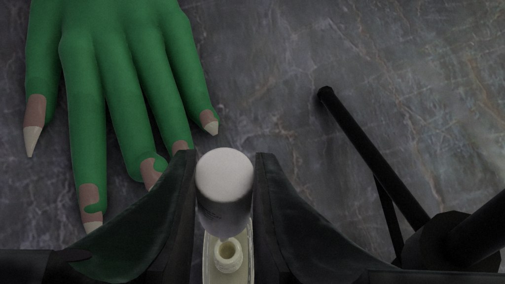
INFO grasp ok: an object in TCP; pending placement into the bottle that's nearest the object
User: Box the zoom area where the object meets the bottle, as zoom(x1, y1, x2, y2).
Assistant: zoom(180, 184, 280, 284)
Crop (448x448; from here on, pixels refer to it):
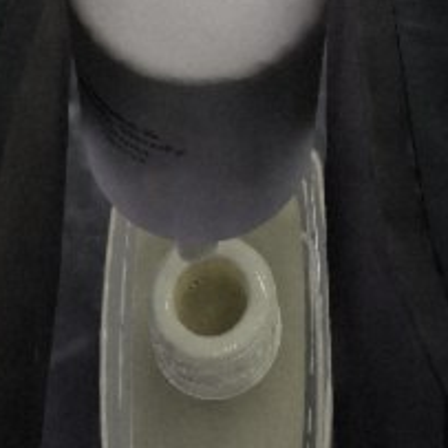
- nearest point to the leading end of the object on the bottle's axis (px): (207, 236)
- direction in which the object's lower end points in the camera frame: [-0.04, 0.45, 0.89]
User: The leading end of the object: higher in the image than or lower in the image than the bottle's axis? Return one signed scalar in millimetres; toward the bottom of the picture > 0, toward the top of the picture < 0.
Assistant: 0.9
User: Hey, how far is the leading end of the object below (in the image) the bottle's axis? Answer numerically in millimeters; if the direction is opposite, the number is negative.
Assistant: 0.9
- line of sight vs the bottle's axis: 13°
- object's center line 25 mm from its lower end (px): (199, 143)
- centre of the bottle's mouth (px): (211, 296)
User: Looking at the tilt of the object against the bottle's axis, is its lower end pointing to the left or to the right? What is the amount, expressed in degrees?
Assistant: left, 1°
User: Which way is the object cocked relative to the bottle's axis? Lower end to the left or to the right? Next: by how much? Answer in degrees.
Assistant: left, 1°
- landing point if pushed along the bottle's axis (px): (204, 306)
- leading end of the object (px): (200, 247)
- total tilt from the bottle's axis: 2°
